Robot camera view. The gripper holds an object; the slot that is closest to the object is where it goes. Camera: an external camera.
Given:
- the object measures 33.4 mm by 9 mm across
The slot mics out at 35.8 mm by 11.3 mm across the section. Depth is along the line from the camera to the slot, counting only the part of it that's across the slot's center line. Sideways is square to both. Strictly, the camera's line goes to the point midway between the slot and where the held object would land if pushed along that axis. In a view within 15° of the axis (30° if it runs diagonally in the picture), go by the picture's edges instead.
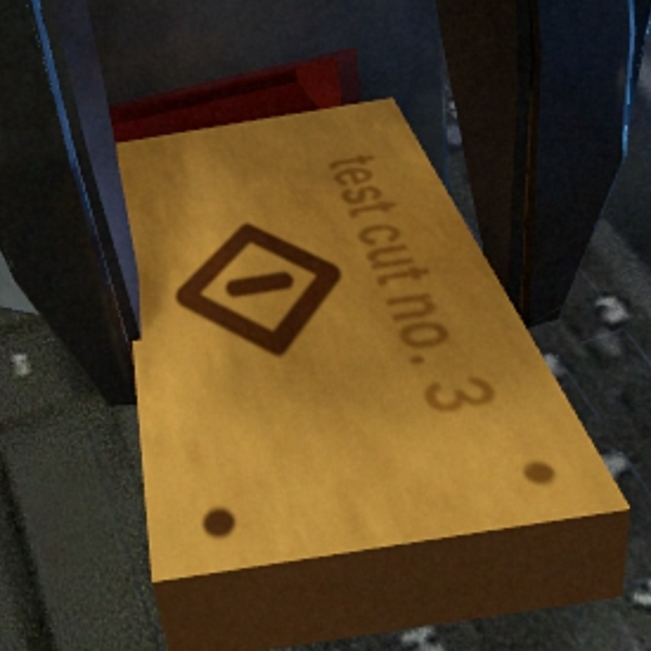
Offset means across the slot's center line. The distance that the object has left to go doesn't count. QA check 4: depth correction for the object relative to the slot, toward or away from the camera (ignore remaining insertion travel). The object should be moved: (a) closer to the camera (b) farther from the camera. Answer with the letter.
a
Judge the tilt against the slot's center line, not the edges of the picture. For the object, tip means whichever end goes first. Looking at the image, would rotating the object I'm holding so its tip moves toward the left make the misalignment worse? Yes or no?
No
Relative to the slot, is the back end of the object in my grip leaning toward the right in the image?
No
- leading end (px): (257, 152)
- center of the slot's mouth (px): (206, 130)
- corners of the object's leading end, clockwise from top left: (116, 143), (391, 96), (395, 161), (129, 206)
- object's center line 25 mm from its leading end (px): (290, 262)
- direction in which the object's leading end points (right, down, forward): [-0.04, -0.52, 0.85]
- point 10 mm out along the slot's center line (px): (224, 162)
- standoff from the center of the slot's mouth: 7 mm
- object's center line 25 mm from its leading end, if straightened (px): (320, 249)
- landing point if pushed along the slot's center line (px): (242, 129)
